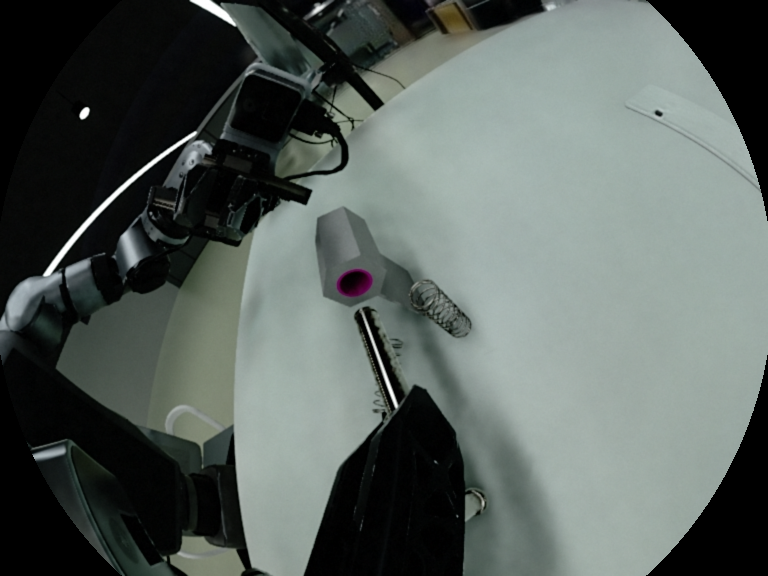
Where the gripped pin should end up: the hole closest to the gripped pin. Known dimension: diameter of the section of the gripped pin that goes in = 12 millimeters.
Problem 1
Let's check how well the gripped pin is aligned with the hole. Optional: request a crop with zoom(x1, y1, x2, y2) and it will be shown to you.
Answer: zoom(290, 250, 440, 400)
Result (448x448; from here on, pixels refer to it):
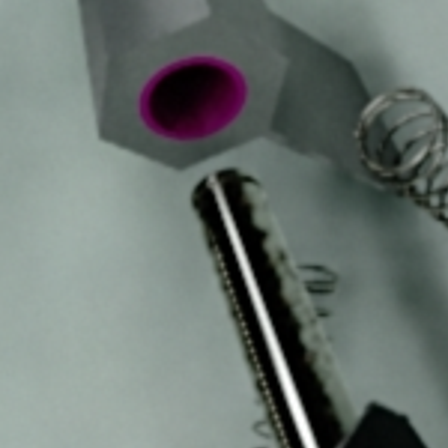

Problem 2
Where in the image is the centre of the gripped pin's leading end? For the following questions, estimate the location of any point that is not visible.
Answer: (224, 191)

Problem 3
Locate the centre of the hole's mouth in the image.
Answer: (193, 99)

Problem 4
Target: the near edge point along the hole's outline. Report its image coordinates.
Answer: (183, 66)

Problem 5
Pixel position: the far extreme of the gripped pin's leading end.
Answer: (231, 213)

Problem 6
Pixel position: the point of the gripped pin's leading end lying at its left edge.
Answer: (190, 203)

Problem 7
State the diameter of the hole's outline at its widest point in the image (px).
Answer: 93 px

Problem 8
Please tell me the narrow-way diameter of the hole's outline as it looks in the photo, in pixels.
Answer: 68 px

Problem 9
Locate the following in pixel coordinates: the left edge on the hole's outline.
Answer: (148, 113)

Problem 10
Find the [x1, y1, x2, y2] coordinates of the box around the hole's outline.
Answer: [147, 63, 238, 133]

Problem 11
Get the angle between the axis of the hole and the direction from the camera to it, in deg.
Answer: 44°

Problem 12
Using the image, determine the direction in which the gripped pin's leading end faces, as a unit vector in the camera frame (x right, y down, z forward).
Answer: [-0.31, -0.63, 0.71]

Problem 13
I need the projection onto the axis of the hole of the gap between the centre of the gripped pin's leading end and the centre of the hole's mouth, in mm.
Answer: 14.8 mm

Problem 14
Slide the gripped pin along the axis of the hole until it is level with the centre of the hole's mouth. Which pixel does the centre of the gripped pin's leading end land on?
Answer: (205, 130)

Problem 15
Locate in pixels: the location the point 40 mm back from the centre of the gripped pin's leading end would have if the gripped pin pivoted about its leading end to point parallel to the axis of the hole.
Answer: (292, 404)

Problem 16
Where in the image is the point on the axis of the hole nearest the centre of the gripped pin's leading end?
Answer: (212, 161)

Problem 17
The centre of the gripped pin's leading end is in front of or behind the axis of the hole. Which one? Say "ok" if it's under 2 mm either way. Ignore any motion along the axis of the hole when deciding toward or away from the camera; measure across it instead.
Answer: behind

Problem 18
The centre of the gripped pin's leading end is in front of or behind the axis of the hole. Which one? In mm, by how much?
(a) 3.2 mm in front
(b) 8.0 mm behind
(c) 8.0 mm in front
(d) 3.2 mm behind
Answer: b

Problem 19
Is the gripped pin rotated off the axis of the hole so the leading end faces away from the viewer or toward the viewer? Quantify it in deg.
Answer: away, 2°

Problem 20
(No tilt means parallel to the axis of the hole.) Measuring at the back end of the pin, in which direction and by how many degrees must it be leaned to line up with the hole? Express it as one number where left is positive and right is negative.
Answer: +2°

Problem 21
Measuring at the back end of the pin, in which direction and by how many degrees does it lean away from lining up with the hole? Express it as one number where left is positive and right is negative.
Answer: -2°

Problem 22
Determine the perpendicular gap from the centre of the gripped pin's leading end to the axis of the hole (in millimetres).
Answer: 8.0 mm
